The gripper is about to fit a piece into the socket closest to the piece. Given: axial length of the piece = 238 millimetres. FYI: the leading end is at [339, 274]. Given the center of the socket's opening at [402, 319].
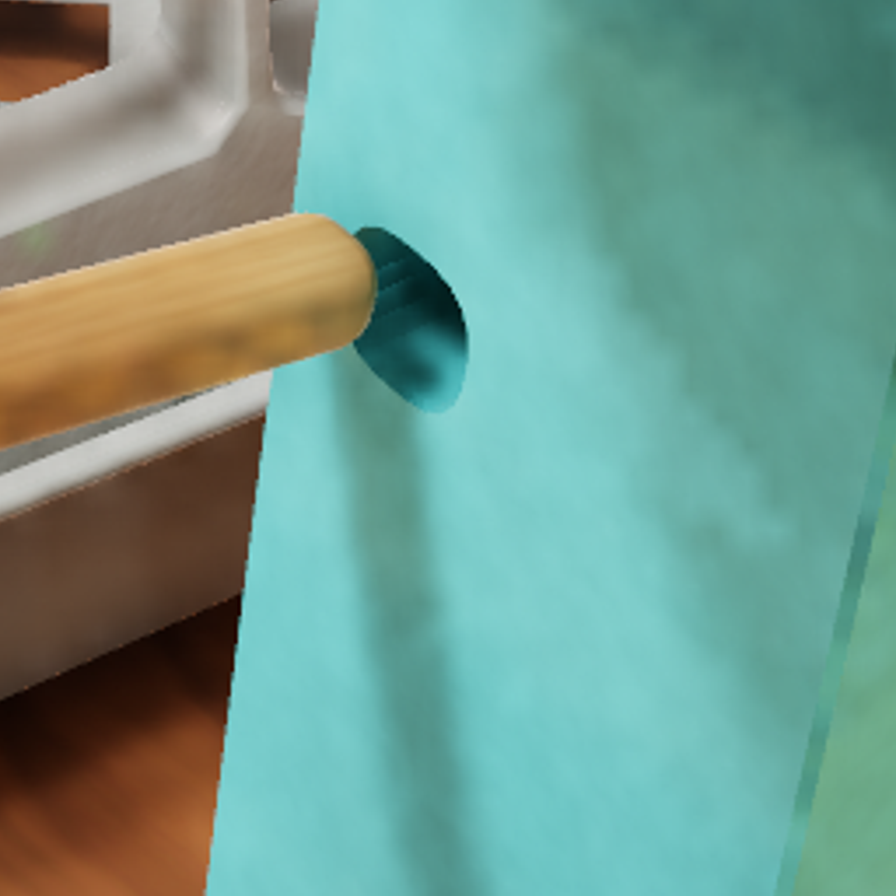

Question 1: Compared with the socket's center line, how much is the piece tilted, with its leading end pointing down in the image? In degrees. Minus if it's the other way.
6
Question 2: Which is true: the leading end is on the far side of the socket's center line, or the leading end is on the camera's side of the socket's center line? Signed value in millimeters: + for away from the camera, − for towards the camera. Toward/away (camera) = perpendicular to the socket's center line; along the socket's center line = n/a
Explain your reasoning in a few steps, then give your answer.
Leading end at [339, 274], socket at [402, 319]
Gap along the axis ≈ 1.1 mm
Pushed straight in, it lands at [355, 267]
Its miss has a component of 22.0 px away from the camera
Scale that way ≈ 10.61 px/mm
Offset = 22.0 / 10.61 = 2.1 mm
So: 2.1
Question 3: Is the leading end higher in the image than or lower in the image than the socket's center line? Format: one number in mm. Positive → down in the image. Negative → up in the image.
-3.6
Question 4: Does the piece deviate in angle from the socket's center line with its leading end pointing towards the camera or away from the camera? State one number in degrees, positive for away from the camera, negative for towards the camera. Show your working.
If it were straight, the piece would be seen about 56° from end-on
It's seen about 49° from end-on
Its back end leans 56 - 49 = 7° towards the camera, so its leading end points away from the camera
So: 7
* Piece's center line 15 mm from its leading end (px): [129, 333]
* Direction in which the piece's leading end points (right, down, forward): [0.79, -0.20, 0.58]
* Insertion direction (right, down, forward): [0.81, -0.33, 0.49]
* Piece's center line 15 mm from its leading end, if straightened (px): [121, 370]
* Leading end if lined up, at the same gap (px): [386, 327]
